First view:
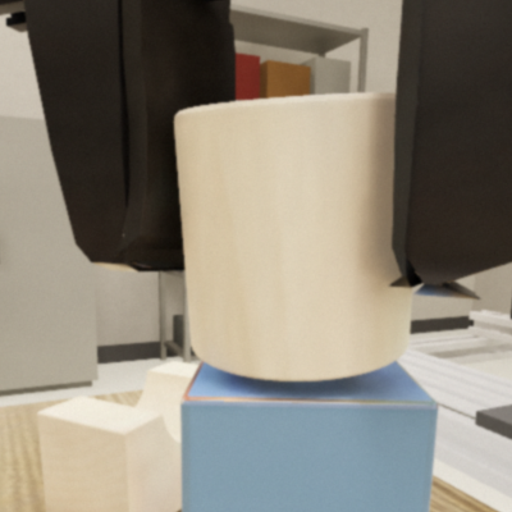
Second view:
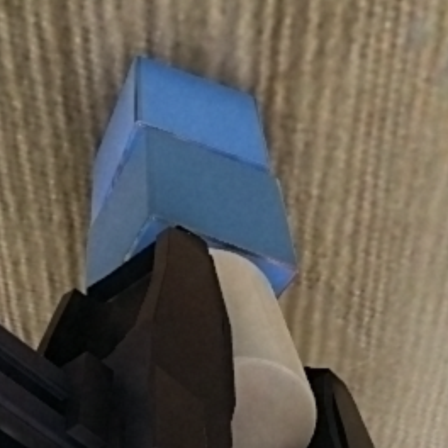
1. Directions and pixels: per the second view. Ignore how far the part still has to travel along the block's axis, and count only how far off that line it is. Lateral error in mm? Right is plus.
0.6 mm
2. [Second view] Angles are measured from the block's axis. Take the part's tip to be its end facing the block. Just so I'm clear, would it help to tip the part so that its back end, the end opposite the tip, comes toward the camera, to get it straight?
No
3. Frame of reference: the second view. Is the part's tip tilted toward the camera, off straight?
No.
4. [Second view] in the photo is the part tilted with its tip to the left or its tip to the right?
left
